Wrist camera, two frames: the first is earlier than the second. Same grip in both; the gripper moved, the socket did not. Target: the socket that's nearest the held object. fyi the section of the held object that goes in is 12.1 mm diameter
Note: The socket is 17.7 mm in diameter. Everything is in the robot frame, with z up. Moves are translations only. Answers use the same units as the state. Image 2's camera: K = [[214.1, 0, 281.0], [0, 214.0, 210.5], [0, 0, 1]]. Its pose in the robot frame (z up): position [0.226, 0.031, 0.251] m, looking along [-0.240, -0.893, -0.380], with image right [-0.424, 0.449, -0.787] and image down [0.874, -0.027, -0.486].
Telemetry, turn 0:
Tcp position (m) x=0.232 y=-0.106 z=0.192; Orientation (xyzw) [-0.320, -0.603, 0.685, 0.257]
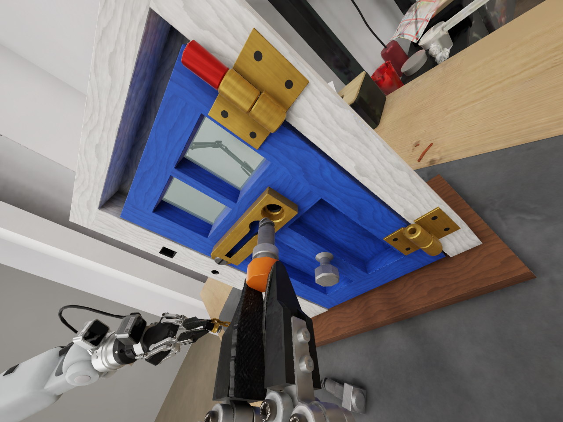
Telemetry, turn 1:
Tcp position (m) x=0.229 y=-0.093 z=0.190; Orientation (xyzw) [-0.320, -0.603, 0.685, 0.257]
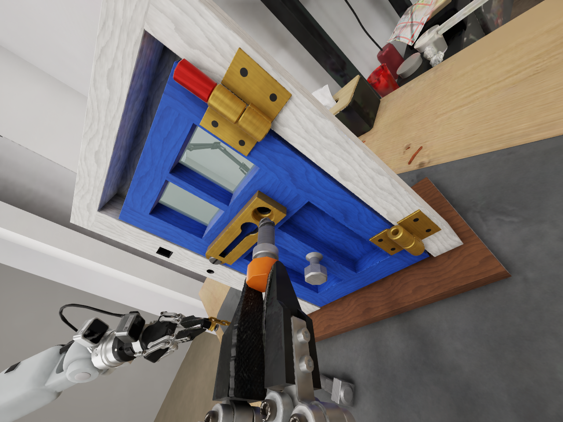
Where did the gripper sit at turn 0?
x=0.232 y=-0.106 z=0.192

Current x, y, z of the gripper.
x=0.229 y=-0.093 z=0.190
